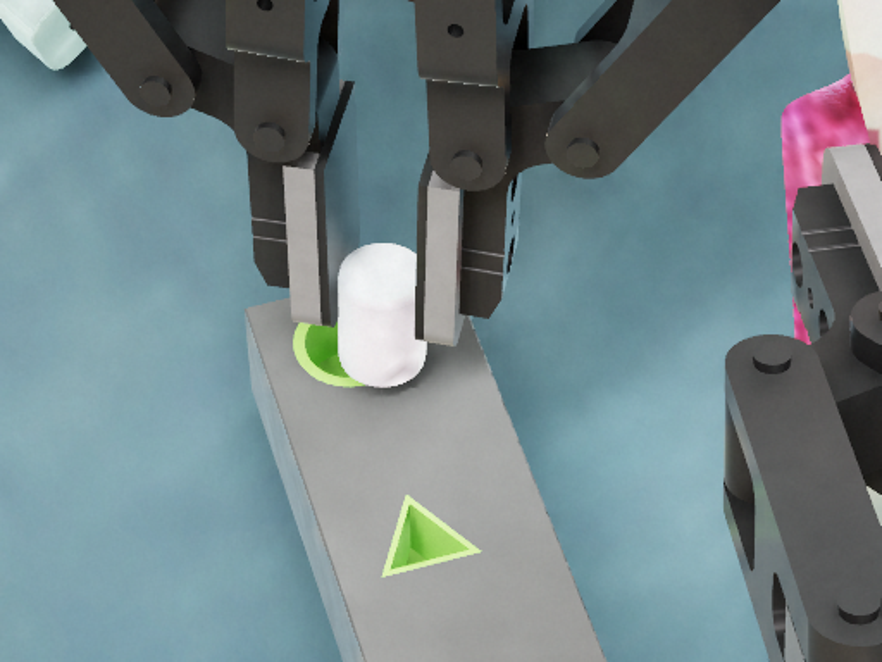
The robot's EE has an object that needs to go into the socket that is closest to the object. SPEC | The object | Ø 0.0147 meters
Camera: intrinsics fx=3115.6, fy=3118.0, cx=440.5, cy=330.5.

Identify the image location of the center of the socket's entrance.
(350, 341)
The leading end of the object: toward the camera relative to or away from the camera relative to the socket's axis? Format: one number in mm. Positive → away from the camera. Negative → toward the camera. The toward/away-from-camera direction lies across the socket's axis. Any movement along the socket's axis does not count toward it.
-5.5
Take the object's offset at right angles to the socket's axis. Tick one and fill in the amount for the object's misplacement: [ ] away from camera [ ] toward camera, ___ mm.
Toward camera, 5.5 mm
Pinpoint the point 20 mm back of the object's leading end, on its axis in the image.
(382, 276)
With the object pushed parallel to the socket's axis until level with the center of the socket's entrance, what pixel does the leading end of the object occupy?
(382, 365)
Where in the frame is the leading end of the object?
(382, 358)
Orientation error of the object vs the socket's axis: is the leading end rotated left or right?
Left
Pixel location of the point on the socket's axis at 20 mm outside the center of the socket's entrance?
(346, 266)
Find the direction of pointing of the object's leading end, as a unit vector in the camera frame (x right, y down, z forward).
[-0.02, 0.68, 0.73]
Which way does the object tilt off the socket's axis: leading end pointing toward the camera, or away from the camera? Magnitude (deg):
Toward, 4 degrees
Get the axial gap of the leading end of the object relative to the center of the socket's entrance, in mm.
2.0 mm
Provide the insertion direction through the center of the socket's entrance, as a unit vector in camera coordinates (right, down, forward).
[0.01, 0.63, 0.78]
